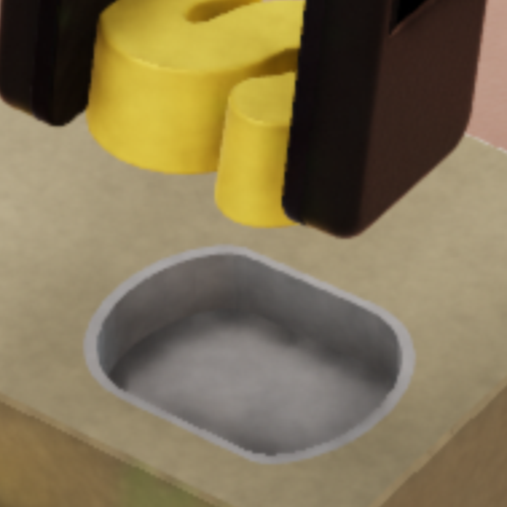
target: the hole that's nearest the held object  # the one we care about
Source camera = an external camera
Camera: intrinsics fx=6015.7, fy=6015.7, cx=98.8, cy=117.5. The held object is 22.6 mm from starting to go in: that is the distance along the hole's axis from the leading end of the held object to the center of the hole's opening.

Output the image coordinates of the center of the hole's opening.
x=248, y=351

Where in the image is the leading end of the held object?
x=232, y=139

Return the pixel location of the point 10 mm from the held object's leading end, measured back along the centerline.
x=246, y=42

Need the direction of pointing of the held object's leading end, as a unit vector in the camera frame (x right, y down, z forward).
[-0.11, 0.81, 0.57]

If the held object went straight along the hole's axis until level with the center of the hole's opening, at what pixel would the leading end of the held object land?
x=240, y=341

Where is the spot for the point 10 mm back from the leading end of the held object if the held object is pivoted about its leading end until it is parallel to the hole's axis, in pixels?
x=228, y=46

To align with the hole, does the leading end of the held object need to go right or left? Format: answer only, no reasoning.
right

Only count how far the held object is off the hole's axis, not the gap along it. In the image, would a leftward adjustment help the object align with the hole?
No

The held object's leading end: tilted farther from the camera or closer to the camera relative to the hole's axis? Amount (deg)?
closer, 4°

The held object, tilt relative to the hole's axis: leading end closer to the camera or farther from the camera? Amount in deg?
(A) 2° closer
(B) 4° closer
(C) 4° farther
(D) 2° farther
B

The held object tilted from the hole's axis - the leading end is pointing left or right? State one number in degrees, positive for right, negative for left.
-9

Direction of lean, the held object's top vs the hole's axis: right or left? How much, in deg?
right, 9°

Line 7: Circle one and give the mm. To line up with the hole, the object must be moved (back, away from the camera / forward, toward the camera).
Forward, toward the camera, 1 mm

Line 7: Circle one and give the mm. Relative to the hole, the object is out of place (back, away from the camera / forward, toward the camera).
Back, away from the camera, 1 mm

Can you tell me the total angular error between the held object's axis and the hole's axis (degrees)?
10°
